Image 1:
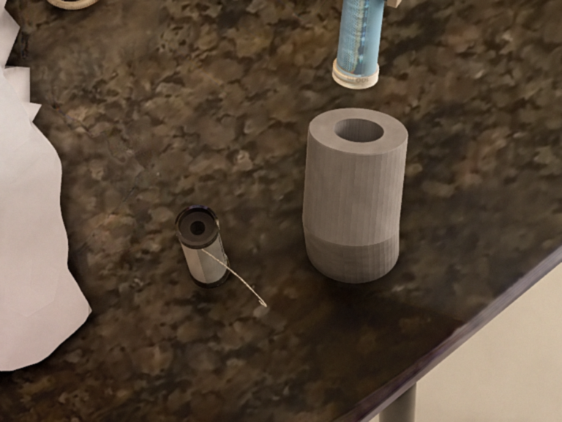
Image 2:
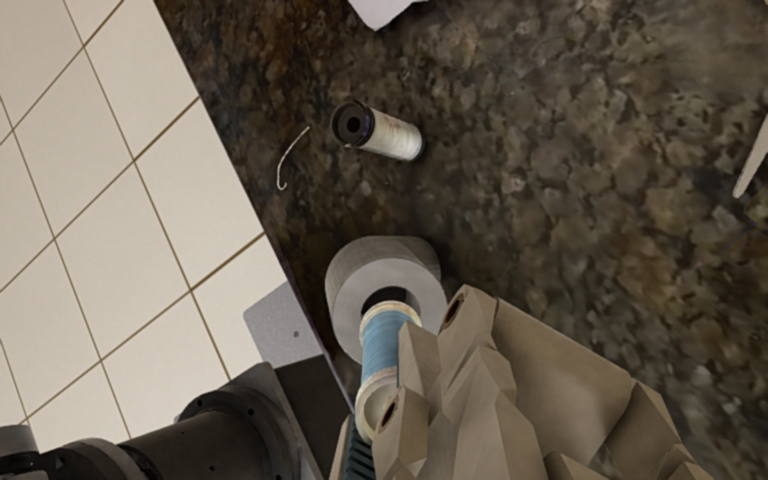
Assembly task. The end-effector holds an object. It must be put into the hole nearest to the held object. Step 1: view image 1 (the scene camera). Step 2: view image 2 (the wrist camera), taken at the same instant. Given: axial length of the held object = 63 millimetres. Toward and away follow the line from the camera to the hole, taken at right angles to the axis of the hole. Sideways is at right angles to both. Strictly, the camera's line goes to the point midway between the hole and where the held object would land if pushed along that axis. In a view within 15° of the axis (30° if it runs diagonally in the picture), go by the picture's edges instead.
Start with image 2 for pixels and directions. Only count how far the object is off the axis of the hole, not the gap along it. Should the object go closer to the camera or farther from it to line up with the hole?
Farther

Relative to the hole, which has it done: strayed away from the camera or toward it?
toward

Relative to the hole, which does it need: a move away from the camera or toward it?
away

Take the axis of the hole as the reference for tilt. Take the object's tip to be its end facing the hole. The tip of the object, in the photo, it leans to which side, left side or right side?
right

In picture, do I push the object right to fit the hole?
Yes

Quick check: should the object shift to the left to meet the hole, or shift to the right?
It should shift to the right.
